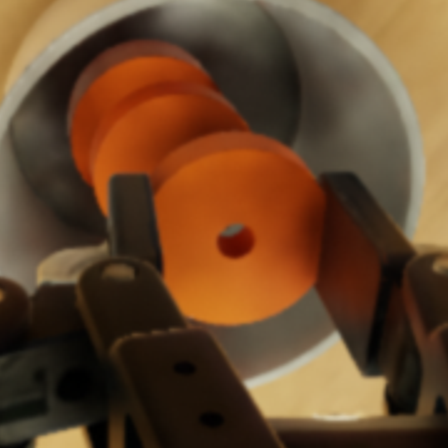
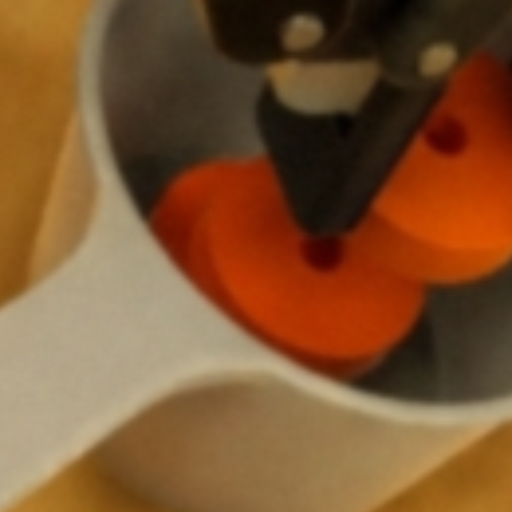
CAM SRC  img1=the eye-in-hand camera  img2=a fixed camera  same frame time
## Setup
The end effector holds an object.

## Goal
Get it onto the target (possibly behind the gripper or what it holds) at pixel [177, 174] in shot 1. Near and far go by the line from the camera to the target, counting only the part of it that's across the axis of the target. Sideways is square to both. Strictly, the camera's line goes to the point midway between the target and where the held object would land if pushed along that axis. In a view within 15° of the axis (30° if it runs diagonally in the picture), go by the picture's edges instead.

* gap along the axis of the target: 22.0 mm
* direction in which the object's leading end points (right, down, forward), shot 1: [-0.03, -0.43, 0.90]
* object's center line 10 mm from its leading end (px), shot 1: (236, 241)
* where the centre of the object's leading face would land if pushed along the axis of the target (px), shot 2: (357, 251)
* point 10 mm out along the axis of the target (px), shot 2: (347, 216)
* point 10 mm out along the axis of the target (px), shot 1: (185, 192)
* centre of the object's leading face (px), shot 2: (417, 173)
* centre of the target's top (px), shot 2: (321, 251)

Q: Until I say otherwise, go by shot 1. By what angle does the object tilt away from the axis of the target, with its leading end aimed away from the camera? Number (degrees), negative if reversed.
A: 2

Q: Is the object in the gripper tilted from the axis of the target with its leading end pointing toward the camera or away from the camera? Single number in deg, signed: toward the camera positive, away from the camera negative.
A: -2
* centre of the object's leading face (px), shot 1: (227, 219)
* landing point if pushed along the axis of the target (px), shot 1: (204, 176)

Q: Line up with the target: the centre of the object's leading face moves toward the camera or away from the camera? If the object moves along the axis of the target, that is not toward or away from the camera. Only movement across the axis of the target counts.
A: toward

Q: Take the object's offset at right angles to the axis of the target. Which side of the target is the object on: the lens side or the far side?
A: the far side
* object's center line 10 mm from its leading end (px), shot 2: (444, 133)
